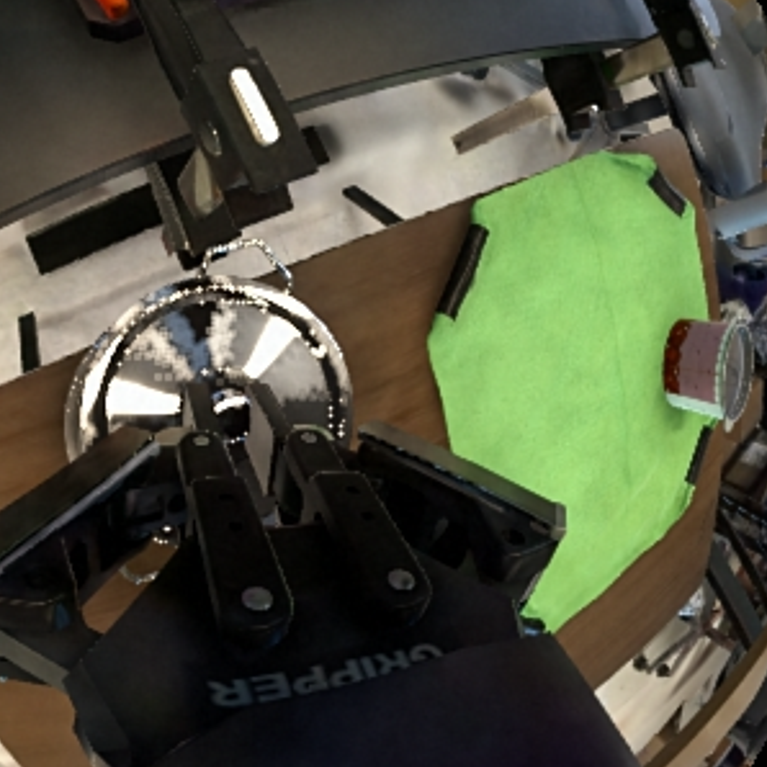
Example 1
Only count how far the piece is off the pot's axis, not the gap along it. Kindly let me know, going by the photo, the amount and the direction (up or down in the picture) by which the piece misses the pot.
Up, 8 mm

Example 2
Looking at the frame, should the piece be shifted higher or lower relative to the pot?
Lower

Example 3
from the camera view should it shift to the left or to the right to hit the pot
to the left

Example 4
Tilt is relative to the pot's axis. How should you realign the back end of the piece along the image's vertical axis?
Tilt it down
